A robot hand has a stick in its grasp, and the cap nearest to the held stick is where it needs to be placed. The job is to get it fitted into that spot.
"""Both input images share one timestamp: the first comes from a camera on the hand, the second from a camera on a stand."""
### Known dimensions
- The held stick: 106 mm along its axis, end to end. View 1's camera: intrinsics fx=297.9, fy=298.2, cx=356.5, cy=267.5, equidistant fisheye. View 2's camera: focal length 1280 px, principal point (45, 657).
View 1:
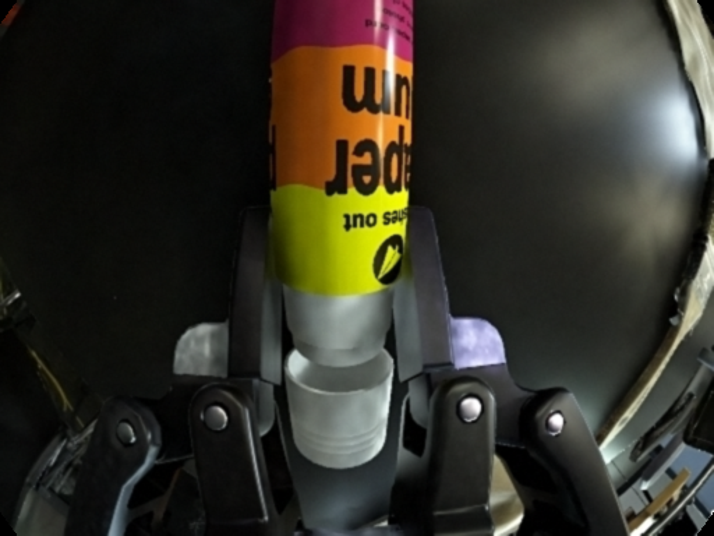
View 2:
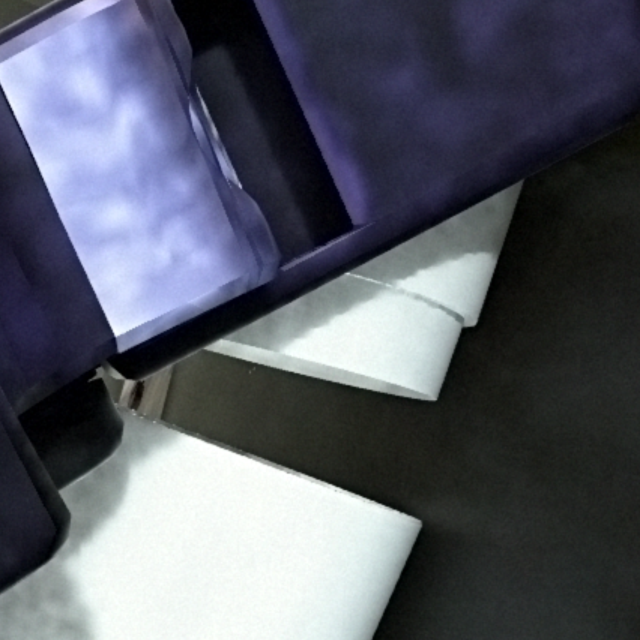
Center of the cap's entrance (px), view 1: (338, 360)
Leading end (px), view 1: (339, 338)
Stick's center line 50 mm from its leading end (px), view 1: (340, 138)
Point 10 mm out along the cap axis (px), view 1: (338, 329)
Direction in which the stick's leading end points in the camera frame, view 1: [-0.02, 0.93, 0.37]
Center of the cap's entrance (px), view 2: (238, 451)
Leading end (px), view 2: (277, 368)
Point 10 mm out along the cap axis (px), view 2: (287, 329)
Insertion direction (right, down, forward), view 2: [-0.35, 0.91, 0.21]
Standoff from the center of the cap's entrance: 7.0 mm
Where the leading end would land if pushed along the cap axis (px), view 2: (243, 453)
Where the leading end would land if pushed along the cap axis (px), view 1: (339, 360)
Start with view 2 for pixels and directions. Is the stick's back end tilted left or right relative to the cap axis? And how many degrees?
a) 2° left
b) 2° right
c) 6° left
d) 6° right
c
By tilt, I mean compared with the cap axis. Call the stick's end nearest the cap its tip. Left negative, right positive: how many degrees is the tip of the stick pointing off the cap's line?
6°
